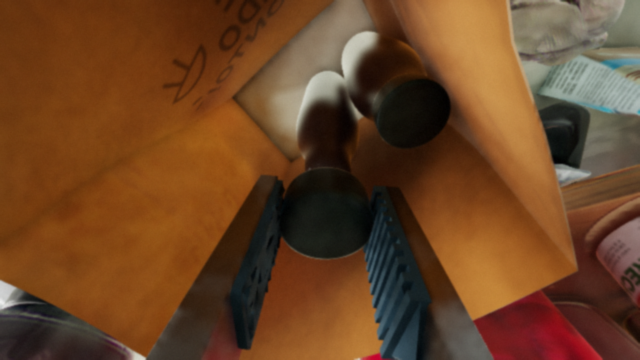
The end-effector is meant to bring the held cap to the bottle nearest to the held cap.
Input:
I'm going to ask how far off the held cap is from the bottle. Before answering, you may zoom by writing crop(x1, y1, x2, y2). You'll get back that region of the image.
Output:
crop(220, 110, 410, 300)
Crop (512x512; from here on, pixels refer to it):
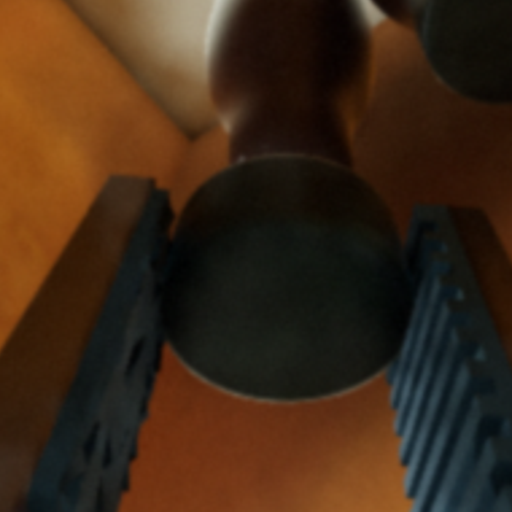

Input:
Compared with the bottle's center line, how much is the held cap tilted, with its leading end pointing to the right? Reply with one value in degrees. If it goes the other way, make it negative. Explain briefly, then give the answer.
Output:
Leading end at (285,246)
10 mm back along its center line: (286,296)
If it were straight, that would be at (285,298)
The difference has a component of 1.3 px to the right
At about 7.78 px/mm, that's 1.3 / 7.78 = 0.2 mm
Its rear end leans asin(0.2 / 10) = 1° that way, so its leading end points to the left
Final answer: -1

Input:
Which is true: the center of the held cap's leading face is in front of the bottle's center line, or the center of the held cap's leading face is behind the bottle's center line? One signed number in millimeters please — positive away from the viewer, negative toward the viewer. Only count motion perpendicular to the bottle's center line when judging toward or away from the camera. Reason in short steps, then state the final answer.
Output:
Leading end at (285,246), bottle at (289,187)
Gap along the axis ≈ 33.9 mm
Pushed straight on, it lands at (287,127)
Its miss has a component of 60.1 px toward the viewer
Scale that way ≈ 4.31 px/mm
Offset = 60.1 / 4.31 = 13.9 mm
Final answer: -13.9
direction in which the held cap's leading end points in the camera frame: [0.01, -0.57, 0.82]
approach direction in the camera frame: [0.03, -0.59, 0.81]
